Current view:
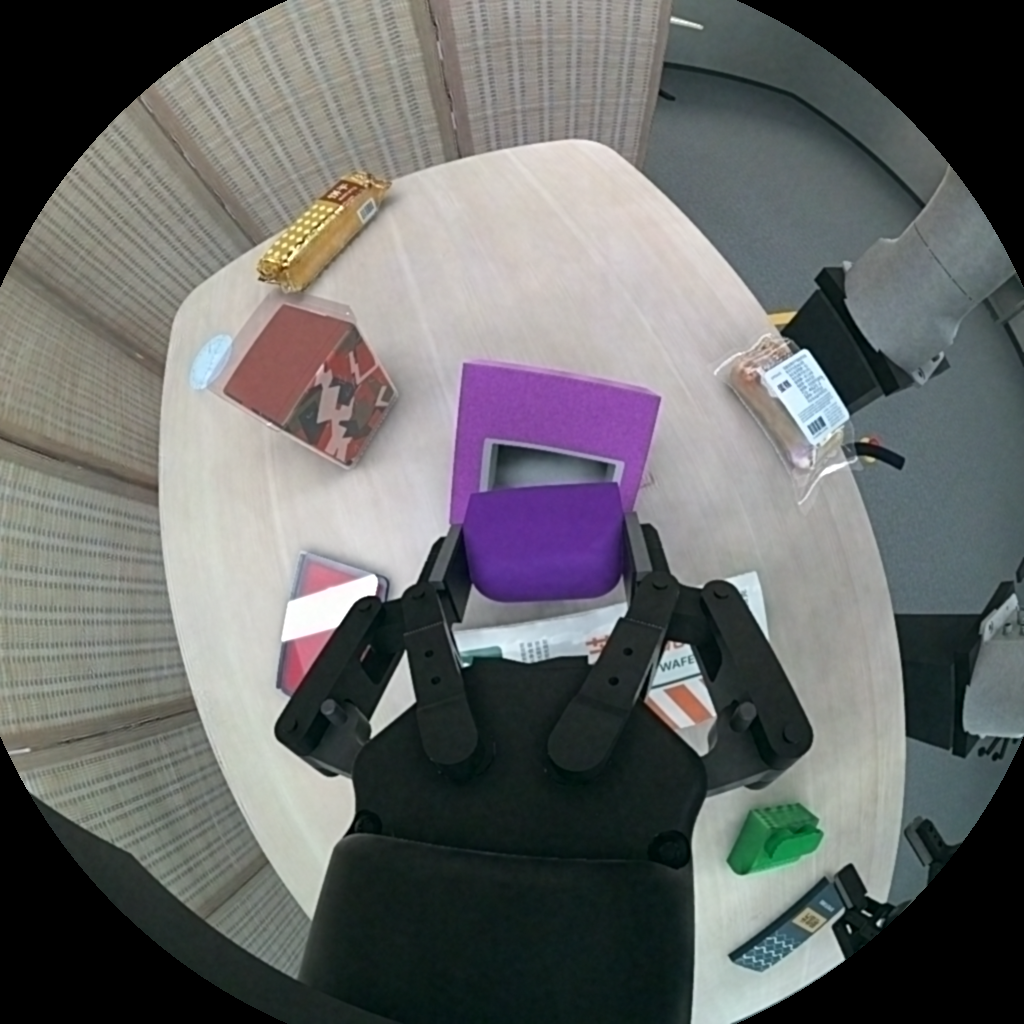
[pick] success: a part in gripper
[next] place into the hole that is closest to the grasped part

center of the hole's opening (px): (549,482)
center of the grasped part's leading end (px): (546,511)
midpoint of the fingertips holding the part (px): (544,538)
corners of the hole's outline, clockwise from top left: (492,441), (617,463), (602,521), (485,500)
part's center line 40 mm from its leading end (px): (545,588)
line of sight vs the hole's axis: 21°
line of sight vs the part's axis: 45°
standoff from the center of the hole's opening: 36.8 mm
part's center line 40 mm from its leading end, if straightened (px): (540,559)
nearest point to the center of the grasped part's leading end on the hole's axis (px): (546,511)
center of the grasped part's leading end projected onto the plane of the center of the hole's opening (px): (550,481)

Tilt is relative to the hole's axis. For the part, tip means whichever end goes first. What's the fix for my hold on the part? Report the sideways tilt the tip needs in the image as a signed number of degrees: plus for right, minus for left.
4°

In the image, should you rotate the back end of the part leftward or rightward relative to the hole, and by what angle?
Leftward, 4°

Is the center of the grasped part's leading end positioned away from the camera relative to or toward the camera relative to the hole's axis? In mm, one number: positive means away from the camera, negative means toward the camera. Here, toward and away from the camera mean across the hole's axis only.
-0.5

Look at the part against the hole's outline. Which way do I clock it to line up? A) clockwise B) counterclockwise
A

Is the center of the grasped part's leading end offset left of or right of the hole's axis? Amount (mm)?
right, 0.3 mm

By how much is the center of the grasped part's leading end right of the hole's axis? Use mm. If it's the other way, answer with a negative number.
0.3

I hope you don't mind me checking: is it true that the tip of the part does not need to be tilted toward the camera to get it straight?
Yes

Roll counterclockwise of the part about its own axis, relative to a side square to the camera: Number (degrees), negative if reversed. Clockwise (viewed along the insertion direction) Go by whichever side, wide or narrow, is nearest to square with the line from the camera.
7
